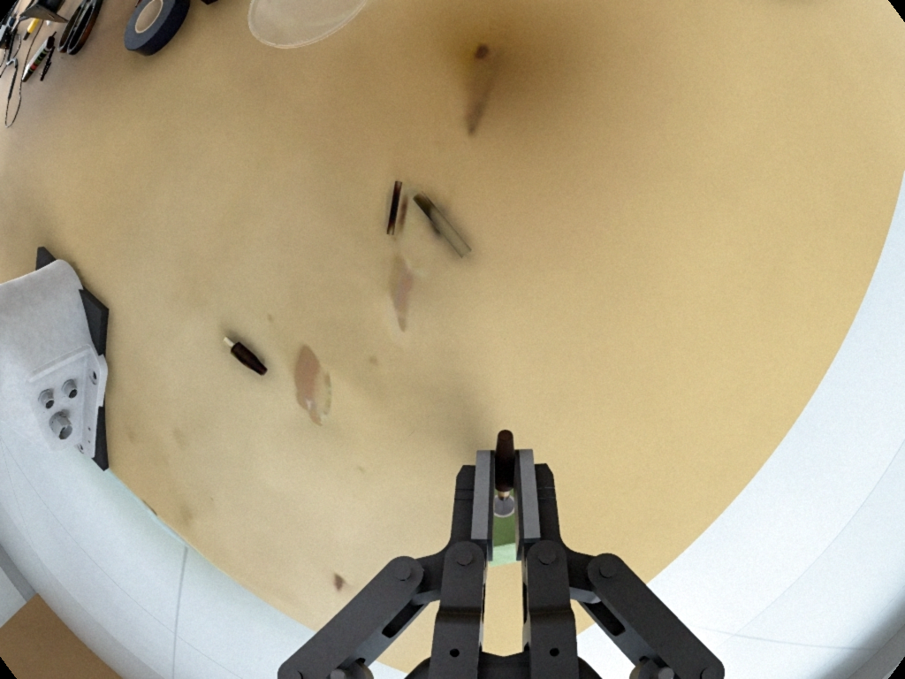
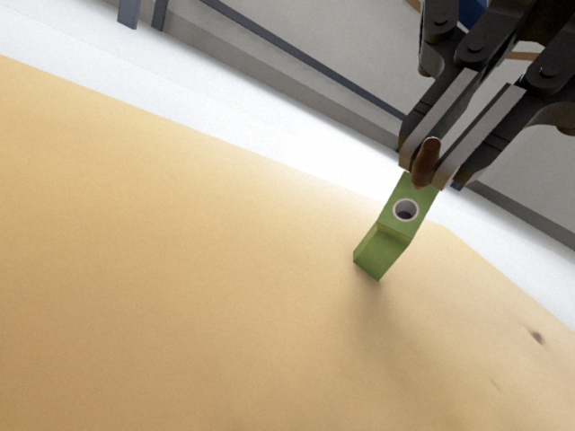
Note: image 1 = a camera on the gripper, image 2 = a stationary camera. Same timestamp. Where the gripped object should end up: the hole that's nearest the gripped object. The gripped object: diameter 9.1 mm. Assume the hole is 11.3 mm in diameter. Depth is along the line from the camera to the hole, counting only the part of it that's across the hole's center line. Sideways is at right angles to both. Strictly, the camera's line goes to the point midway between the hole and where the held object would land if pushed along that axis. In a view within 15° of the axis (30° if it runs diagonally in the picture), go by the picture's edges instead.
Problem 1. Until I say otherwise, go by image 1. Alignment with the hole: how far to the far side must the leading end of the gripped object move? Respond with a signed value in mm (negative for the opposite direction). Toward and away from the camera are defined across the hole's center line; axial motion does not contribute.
7.9
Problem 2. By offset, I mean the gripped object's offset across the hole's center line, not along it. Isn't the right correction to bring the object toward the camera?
No
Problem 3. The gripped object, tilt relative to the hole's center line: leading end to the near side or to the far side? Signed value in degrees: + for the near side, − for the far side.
1
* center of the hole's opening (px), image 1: (502, 505)
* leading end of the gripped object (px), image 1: (503, 496)
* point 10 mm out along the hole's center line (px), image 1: (503, 495)
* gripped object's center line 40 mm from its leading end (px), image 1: (505, 440)
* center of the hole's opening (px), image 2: (405, 209)
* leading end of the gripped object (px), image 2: (419, 185)
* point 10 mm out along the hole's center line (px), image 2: (406, 205)
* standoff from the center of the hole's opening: 24.1 mm
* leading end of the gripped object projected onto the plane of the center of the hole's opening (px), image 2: (414, 199)
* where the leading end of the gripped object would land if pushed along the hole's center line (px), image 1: (502, 519)
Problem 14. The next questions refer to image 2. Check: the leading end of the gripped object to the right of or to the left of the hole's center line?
right
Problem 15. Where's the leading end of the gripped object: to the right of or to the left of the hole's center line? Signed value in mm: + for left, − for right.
-3.1
